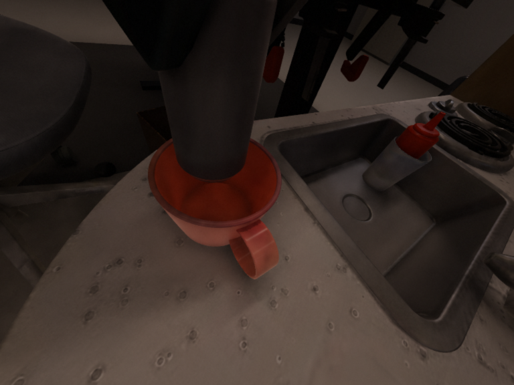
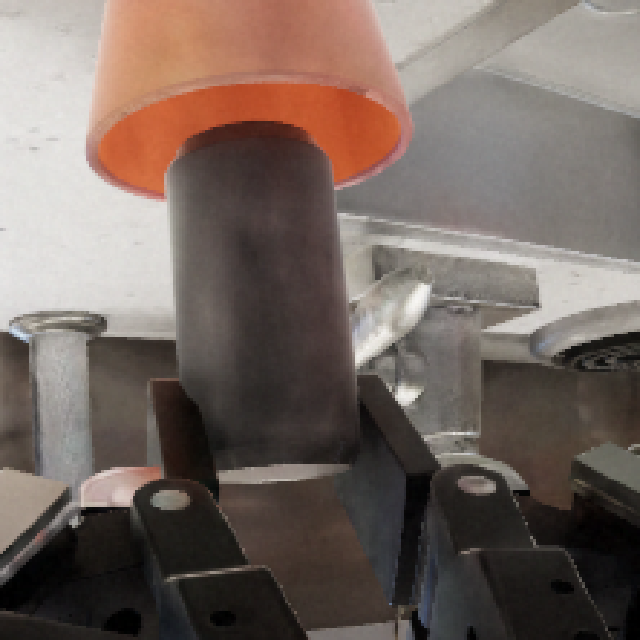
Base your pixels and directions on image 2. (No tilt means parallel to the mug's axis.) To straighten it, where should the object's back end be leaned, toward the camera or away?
It should be leaned away from the camera.
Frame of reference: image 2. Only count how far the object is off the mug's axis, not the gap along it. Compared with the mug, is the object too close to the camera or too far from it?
Too close
